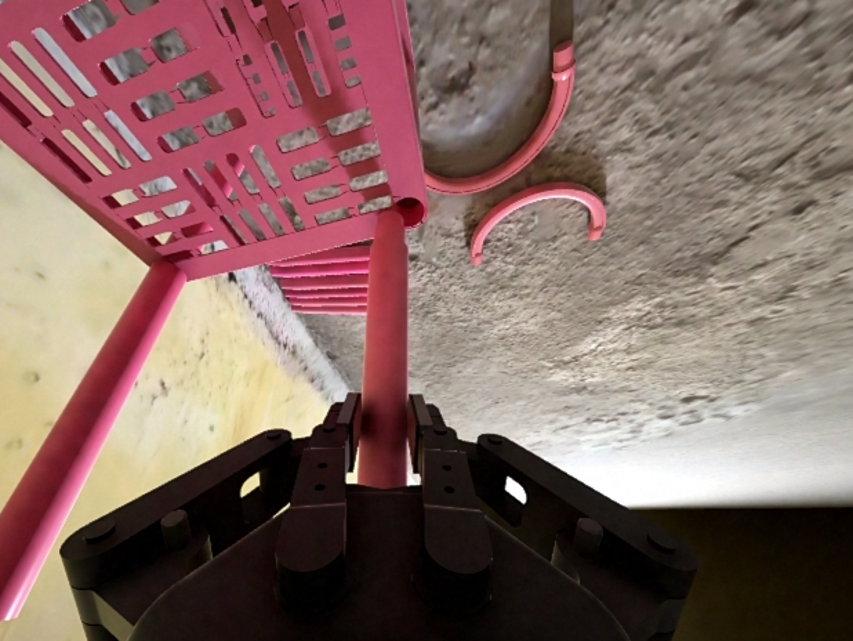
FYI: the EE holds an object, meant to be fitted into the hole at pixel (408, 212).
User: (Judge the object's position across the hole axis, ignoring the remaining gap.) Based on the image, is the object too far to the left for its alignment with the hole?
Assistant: Yes
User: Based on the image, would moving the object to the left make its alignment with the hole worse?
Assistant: Yes
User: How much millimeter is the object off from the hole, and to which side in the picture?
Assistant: 12 mm to the left
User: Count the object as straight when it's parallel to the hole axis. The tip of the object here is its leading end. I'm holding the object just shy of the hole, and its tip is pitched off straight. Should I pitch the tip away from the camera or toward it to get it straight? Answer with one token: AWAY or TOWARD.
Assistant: AWAY
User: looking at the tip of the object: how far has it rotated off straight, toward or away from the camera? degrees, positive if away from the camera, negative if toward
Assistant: -11°
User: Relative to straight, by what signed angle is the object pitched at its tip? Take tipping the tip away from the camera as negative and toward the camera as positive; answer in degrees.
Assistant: +11°
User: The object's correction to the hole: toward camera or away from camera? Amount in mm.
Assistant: Toward camera, 3 mm.
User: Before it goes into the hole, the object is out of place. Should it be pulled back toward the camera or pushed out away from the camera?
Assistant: Pulled back
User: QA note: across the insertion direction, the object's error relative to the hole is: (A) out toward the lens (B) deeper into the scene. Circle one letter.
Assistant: B
